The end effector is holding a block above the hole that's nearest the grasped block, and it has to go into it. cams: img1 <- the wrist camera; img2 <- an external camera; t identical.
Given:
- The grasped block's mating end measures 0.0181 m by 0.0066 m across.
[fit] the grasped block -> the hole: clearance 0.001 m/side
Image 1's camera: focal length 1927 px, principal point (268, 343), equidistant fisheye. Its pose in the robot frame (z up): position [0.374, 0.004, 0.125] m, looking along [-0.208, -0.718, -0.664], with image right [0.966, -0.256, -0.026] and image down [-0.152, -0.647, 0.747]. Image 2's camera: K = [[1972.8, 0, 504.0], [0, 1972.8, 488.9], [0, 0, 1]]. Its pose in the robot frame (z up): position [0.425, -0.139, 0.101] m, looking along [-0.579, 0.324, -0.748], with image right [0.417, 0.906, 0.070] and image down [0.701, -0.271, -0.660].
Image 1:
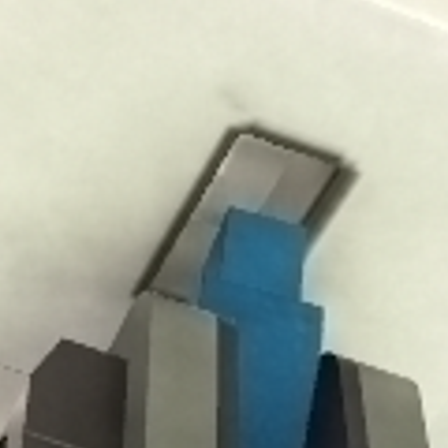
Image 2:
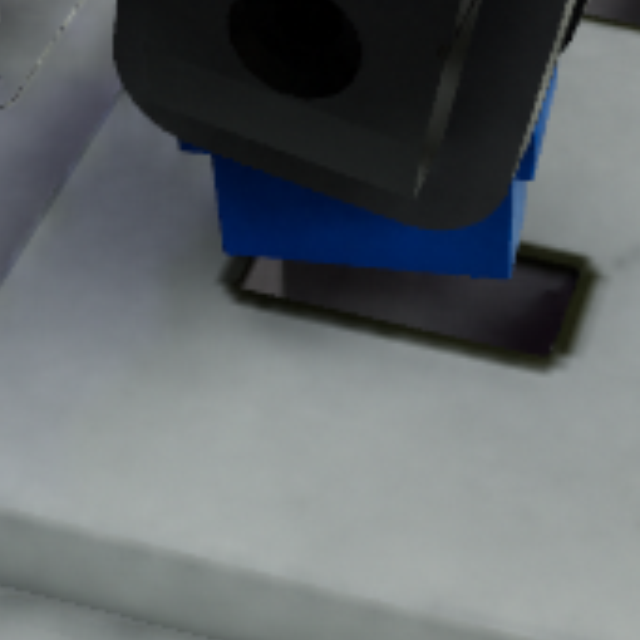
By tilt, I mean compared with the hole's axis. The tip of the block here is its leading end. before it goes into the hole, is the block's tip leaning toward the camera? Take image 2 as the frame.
yes
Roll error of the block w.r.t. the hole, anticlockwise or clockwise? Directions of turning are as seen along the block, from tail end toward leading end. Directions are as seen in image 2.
anticlockwise
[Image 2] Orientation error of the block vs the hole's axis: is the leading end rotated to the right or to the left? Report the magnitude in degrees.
right, 3°
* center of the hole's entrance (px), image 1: (239, 235)
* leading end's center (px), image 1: (236, 286)
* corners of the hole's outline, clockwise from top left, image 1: (240, 133), (341, 168), (238, 327), (144, 297)
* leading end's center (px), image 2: (375, 234)
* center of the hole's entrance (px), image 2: (409, 275)
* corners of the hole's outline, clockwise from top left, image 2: (278, 200), (579, 266), (549, 356), (234, 285)
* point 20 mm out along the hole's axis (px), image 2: (421, 10)
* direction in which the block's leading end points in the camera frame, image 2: [-0.02, 0.69, 0.72]
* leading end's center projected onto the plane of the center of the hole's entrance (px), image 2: (374, 276)
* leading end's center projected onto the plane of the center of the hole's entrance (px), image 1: (238, 254)
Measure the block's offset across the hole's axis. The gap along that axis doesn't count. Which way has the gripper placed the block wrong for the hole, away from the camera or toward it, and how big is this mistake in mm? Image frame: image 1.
Away from the camera, 2 mm.
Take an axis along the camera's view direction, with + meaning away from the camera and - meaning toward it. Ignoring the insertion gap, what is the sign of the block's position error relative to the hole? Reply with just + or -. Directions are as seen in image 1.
+
